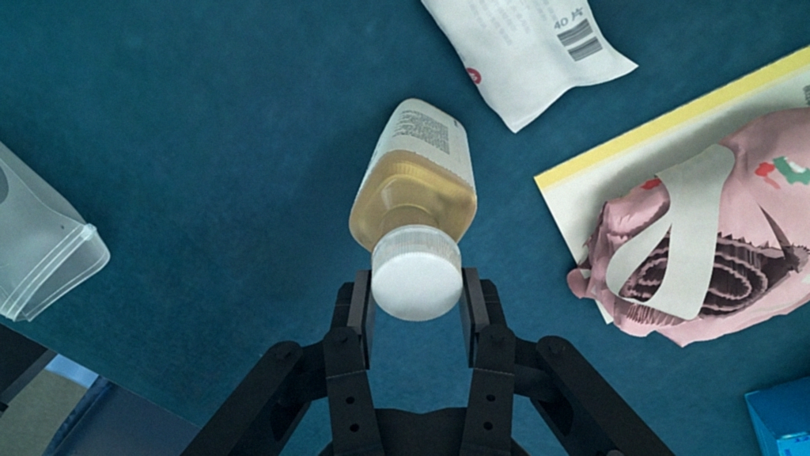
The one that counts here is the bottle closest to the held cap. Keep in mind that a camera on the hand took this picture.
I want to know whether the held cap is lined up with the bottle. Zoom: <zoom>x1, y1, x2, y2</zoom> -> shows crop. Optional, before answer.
<zoom>330, 160, 510, 340</zoom>
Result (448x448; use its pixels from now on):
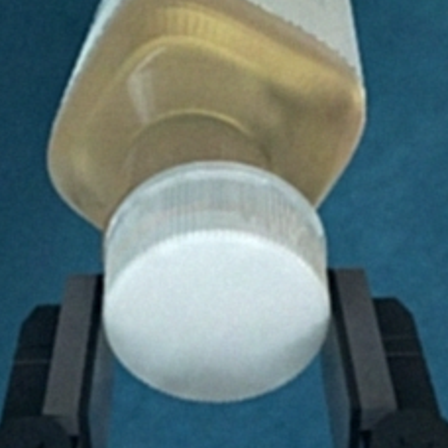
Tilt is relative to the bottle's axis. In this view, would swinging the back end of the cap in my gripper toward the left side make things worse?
No
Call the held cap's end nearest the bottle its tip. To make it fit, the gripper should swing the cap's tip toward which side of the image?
Right
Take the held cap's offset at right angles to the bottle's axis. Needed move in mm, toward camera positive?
-5 mm
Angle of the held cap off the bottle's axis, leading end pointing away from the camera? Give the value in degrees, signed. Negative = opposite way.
-5
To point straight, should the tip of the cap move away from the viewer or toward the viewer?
away
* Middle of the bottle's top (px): [189, 249]
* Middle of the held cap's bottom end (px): [214, 252]
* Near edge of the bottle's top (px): [197, 170]
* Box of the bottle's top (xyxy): [101, 170, 278, 322]
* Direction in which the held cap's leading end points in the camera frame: [0.01, -0.56, 0.83]
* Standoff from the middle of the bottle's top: 8 mm
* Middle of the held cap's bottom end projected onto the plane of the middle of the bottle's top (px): [216, 229]
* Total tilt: 6°
